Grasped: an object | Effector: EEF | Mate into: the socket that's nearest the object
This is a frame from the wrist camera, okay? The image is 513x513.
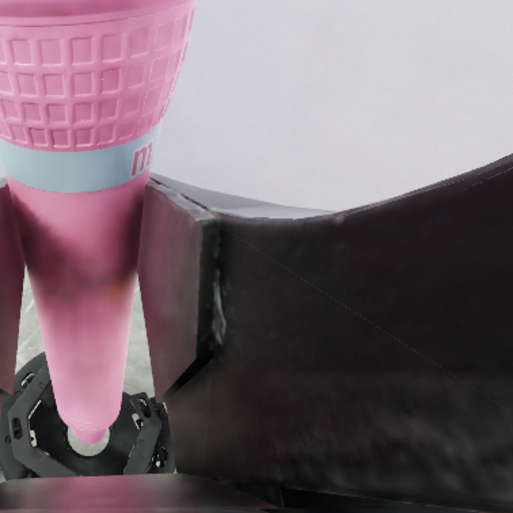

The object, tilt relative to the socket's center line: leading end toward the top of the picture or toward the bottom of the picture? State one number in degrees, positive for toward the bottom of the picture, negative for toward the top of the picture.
+14
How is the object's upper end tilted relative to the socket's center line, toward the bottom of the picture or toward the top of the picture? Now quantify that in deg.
Up, 14 deg
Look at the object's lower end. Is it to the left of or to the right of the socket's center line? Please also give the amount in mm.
Right, 2.0 mm
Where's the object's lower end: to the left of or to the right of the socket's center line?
Right
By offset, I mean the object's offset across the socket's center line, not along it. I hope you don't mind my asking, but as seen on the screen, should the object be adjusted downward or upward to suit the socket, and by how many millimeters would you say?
Upward, 2.6 mm
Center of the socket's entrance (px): (87, 432)
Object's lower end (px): (90, 430)
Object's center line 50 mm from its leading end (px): (88, 388)
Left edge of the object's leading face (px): (75, 430)
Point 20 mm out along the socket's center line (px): (86, 428)
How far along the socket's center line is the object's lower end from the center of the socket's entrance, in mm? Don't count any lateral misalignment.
Unclear when looking along the axis: about 19 to 45 mm. A look from the side would settle it.
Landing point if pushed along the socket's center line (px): (90, 437)
